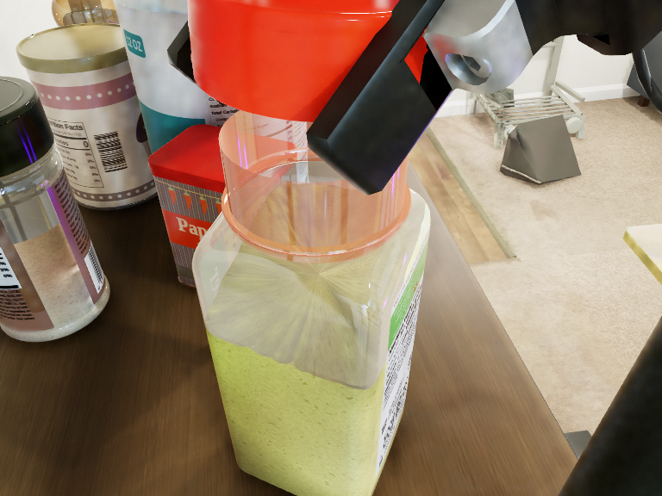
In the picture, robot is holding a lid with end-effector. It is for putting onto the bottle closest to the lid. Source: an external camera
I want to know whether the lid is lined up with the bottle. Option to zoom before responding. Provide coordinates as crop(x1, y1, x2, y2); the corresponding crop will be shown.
crop(80, 0, 440, 360)
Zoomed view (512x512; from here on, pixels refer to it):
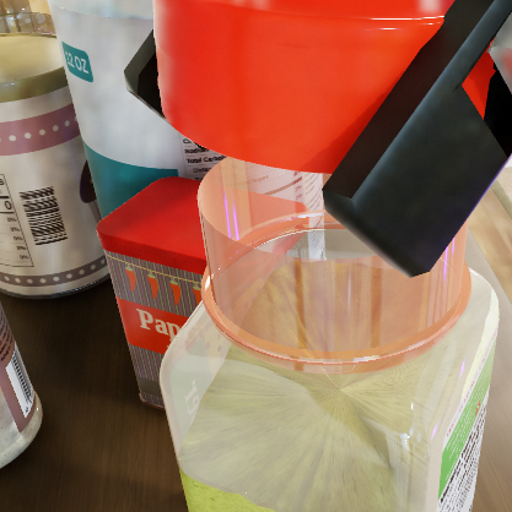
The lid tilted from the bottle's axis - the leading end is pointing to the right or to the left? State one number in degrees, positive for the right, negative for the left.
-4
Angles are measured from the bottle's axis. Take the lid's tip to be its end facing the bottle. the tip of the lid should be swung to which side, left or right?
right
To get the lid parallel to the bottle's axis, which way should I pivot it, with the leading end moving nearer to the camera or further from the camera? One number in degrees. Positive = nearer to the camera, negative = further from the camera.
-1
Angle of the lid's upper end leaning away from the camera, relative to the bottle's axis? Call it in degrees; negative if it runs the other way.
1
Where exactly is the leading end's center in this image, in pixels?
(332, 104)
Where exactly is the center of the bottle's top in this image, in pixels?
(336, 272)
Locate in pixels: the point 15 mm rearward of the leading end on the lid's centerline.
(336, 7)
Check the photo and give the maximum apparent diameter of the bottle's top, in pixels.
272 px
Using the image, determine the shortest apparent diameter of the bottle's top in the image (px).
150 px
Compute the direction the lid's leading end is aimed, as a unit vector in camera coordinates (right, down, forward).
[-0.06, 0.79, 0.61]
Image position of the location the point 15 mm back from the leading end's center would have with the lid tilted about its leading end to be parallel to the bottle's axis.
(330, 8)
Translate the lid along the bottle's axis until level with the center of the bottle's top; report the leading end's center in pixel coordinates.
(336, 272)
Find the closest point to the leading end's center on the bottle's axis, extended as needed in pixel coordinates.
(332, 104)
